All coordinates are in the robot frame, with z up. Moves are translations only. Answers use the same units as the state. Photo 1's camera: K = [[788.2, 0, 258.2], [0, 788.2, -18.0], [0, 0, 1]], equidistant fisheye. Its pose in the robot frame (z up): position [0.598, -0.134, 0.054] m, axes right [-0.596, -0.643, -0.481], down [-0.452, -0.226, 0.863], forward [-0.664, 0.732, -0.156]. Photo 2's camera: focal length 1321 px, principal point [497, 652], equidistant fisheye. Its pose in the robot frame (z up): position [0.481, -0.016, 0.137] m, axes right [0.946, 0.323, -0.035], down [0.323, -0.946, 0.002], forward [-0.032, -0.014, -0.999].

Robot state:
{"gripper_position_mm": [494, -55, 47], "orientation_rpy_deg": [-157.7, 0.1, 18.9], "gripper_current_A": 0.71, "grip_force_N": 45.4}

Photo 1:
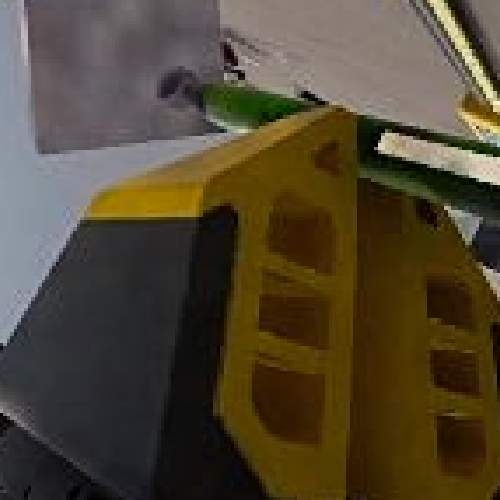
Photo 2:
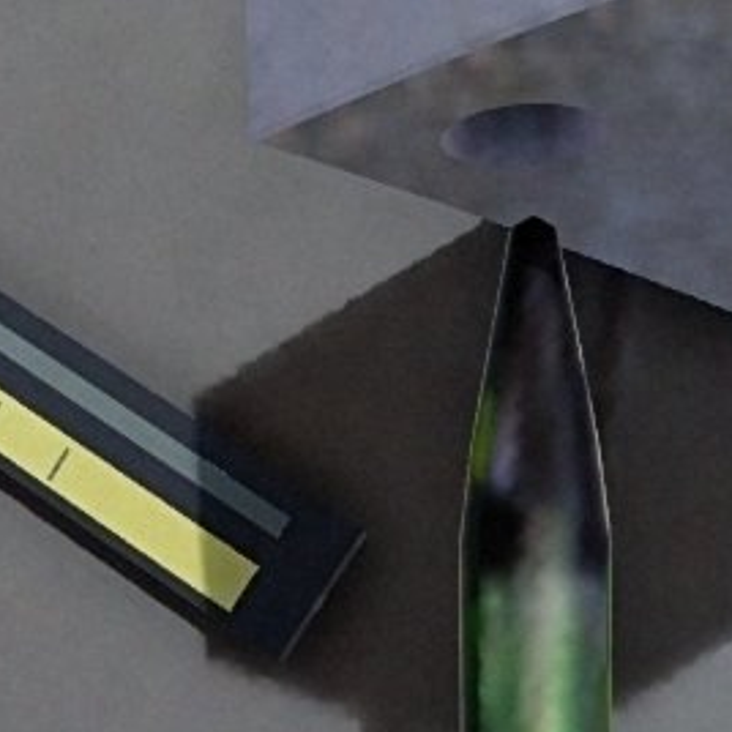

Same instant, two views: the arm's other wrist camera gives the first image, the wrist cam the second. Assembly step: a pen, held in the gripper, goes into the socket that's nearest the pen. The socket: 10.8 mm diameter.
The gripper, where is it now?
[494, -55, 47]

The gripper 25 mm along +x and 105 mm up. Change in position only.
[25, 0, 105]
